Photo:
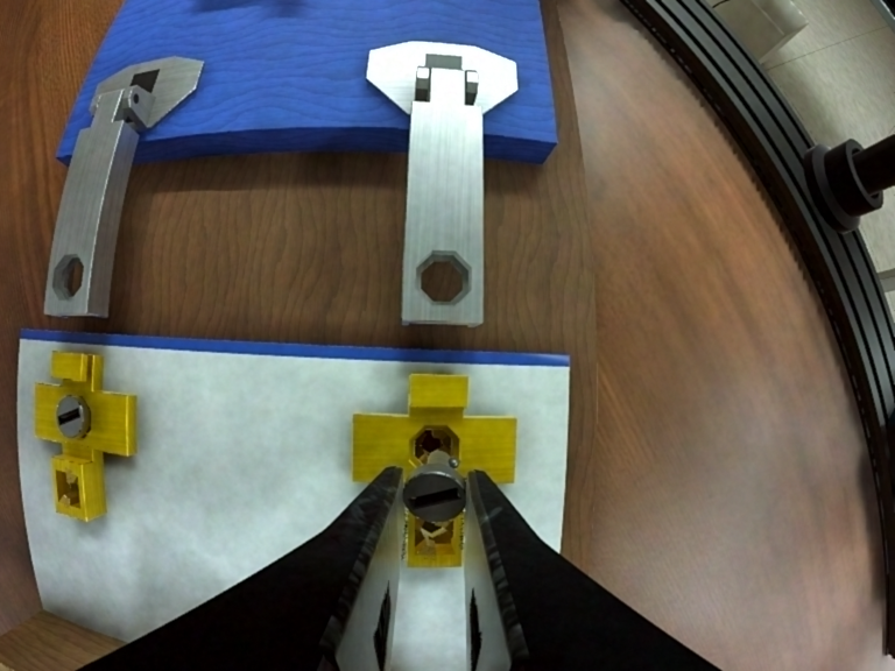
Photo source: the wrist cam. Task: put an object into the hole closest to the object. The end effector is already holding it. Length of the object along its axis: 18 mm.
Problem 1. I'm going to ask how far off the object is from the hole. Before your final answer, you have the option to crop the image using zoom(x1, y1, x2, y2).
zoom(370, 380, 500, 510)
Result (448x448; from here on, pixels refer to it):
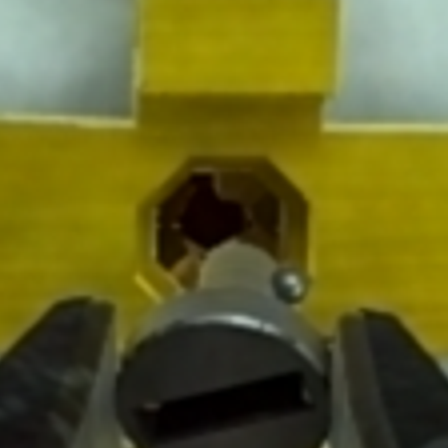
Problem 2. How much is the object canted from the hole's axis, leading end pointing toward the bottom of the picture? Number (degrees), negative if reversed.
-20.6
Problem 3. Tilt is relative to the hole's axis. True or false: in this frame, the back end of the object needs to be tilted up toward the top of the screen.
True
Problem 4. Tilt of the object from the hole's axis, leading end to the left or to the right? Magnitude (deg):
9.3 deg right
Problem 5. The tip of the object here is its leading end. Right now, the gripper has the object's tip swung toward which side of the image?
Right
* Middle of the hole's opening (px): [226, 244]
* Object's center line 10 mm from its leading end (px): [232, 340]
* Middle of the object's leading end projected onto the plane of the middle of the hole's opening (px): [227, 243]
